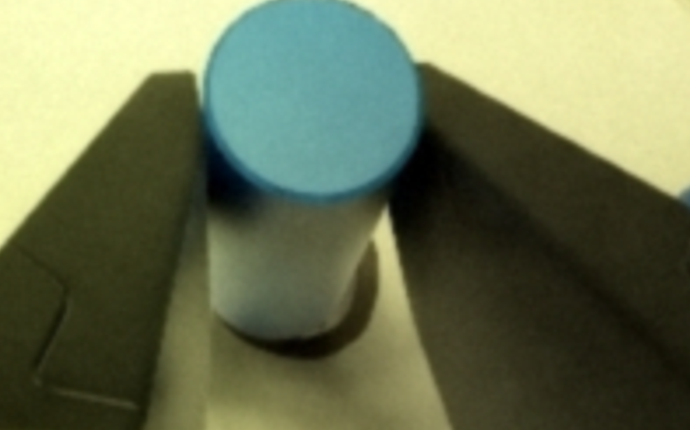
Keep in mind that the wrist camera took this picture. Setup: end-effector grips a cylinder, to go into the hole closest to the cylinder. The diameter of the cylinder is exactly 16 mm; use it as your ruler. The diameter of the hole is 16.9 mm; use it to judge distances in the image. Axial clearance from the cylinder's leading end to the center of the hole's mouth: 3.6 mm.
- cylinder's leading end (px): (271,260)
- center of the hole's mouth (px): (288,256)
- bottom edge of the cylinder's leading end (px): (276,341)
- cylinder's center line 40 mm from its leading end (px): (303,133)
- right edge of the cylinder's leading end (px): (348,262)
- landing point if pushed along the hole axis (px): (259,271)
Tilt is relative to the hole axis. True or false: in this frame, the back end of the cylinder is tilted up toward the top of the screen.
False
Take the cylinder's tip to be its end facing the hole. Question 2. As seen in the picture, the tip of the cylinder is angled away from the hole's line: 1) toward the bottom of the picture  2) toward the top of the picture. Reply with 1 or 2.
2
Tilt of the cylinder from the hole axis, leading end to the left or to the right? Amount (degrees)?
right, 18 degrees
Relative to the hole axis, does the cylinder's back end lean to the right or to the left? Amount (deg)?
left, 18 degrees
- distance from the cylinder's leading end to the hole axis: 4.0 mm
